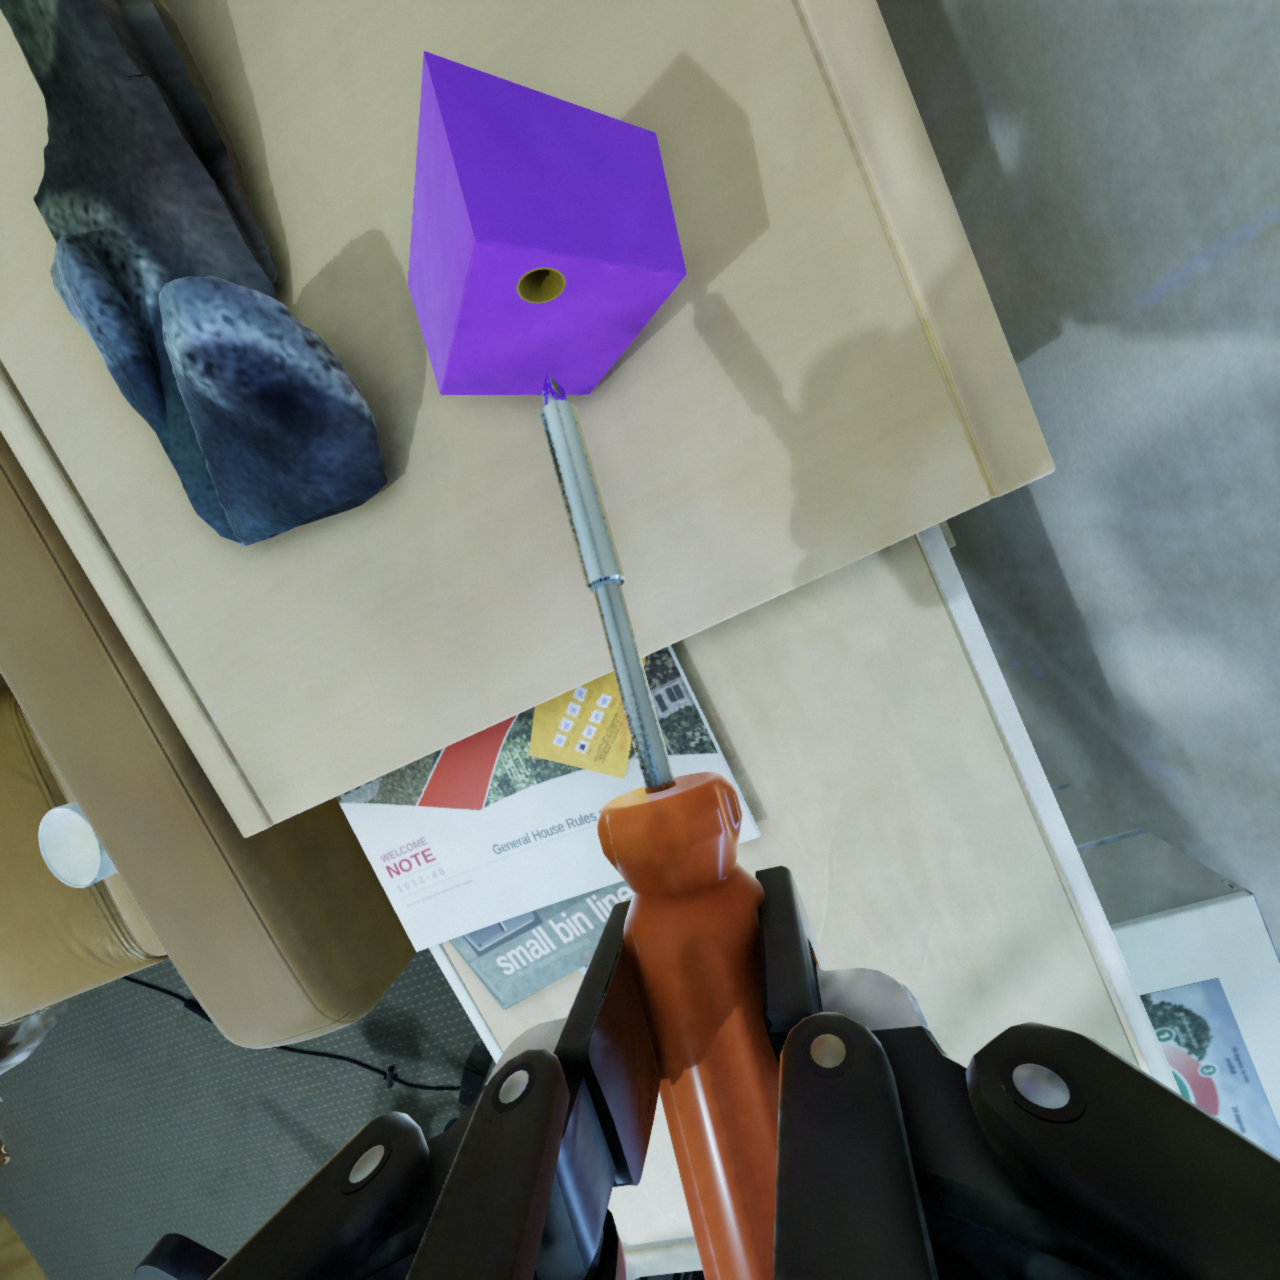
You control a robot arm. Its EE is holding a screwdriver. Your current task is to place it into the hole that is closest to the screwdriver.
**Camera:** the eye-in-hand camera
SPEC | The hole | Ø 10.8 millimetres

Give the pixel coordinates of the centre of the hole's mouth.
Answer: (541, 286)
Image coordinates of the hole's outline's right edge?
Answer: (563, 281)
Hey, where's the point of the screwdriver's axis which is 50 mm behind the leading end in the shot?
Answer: (597, 555)
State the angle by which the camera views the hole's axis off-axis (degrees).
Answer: 57°
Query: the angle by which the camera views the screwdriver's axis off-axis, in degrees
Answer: 46°
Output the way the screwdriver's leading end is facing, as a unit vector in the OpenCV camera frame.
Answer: [-0.27, -0.94, 0.19]
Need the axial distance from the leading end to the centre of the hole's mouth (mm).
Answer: 18 mm
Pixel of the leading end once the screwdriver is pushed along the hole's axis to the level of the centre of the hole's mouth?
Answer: (527, 299)
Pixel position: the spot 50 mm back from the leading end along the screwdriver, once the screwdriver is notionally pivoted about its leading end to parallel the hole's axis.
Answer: (598, 570)
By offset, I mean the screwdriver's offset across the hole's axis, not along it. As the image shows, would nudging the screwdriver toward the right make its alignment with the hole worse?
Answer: No
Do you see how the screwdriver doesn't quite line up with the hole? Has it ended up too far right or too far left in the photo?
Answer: It's ended up too far left.
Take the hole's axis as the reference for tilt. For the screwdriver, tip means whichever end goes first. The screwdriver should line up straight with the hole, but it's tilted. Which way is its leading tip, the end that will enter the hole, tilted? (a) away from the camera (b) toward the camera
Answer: a
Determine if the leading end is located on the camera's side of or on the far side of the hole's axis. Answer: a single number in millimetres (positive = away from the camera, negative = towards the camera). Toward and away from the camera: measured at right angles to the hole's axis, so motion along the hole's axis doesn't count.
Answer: +3
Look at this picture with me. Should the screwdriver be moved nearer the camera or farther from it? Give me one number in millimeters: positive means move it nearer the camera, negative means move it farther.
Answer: +3 mm
